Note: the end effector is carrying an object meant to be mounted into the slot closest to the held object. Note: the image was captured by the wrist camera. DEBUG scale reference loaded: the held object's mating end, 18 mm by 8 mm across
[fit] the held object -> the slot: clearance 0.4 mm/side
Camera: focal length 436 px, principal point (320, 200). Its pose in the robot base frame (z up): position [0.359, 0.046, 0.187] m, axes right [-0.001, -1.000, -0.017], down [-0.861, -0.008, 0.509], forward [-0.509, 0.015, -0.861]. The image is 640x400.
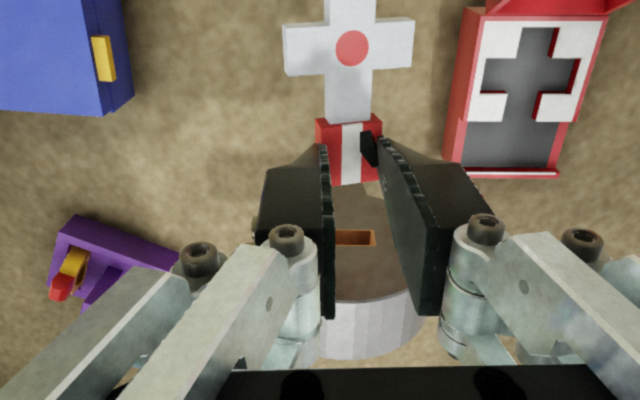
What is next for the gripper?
Twist the object 15.0° clockwise, as seen from its tail end. Move the object 7.5 mm farther from the camera. Then push it straight in.
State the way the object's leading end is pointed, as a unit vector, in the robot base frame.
[-1.00, -0.01, -0.02]
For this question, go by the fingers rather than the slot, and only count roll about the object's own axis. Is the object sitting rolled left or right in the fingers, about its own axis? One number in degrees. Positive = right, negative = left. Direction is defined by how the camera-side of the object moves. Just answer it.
+14.1
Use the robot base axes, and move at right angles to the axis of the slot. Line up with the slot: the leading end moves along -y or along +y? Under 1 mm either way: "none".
none
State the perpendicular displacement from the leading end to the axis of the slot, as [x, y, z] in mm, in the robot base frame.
[0.0, -0.4, -7.5]
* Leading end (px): (346, 178)
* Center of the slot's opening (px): (345, 237)
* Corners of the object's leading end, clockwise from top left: (315, 175), (370, 168), (379, 180), (321, 188)
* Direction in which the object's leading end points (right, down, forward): [0.01, 0.85, 0.52]
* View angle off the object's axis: 61.2°
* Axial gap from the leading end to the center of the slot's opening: 27.6 mm
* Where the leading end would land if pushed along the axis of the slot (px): (344, 250)
